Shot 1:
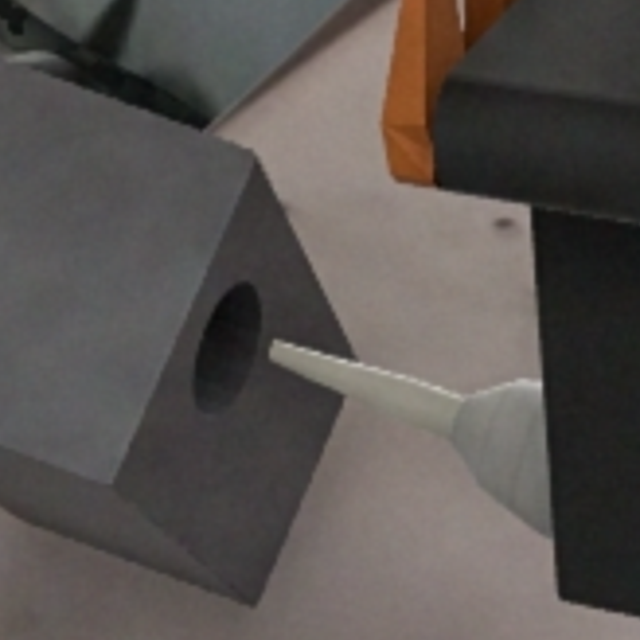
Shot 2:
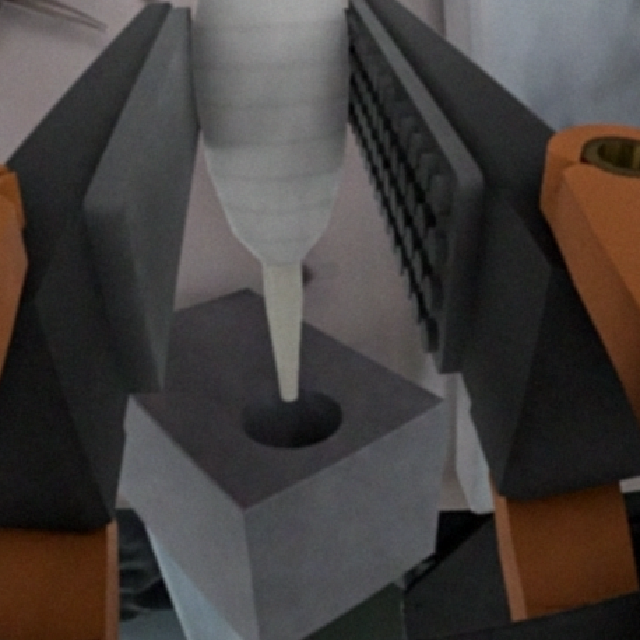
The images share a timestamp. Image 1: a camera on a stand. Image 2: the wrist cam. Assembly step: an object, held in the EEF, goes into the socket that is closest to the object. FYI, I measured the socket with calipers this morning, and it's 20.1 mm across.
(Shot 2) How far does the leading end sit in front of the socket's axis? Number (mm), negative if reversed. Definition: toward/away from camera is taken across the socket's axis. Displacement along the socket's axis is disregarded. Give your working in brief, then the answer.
Shot 2: leading end at (289, 396), socket at (291, 416)
Shot 1: leading end at (273, 350), socket at (228, 351)
Let g be the gap along the axis, d the offset away from shot 2's camera, and s the offset to the right in shot 2
s ≈ -0.1 mm
In shot 2 it looks 3.7 mm out along the axis: 0.81 g + 0.59 d = 3.7
In shot 1 it looks -2.4 mm across the axis (down is positive): 0.77 d + 0.64 s = -2.4
Solving: g = 6.8 mm, d = -3.0 mm
Answer: 3.0

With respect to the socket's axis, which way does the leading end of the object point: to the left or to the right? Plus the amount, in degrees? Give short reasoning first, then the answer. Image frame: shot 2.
Leading end at (289, 396)
50 mm back along its center line: (275, 130)
If it were straight, that would be at (275, 130)
The difference has a component of 0.0 px to the right
At about 6.3 px/mm, that's 0.0 / 6.3 = 0.0 mm
Its rear end leans asin(0.0 / 50) = 0° that way
Answer: 0°
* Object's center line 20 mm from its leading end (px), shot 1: (406, 400)
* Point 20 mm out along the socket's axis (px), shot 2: (286, 327)
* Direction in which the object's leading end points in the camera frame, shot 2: [0.04, 0.97, 0.25]
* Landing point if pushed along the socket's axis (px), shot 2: (291, 425)
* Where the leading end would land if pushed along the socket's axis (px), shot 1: (228, 333)
